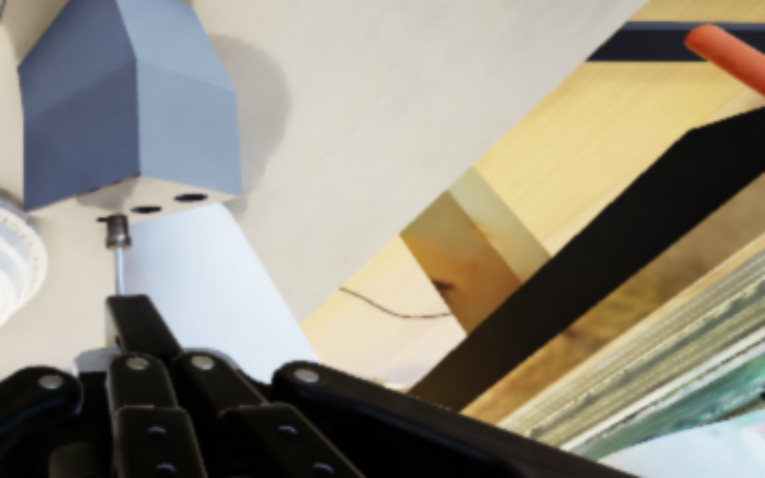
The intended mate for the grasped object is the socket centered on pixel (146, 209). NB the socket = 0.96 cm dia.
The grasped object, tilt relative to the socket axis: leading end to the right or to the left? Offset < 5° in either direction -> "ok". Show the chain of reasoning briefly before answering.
Leading end at (117, 218)
20 mm back along its center line: (120, 283)
If it were straight, that would be at (118, 285)
The difference has a component of 2.5 px to the right
At about 3.52 px/mm, that's 2.5 / 3.52 = 0.7 mm
Its rear end leans asin(0.7 / 20) = 2° that way, so its leading end points to the left
=> ok
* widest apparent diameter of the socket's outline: 33 px
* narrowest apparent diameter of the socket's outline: 7 px
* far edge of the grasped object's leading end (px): (117, 222)
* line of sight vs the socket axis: 77°
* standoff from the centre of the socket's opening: 3.1 mm
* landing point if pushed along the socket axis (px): (116, 208)
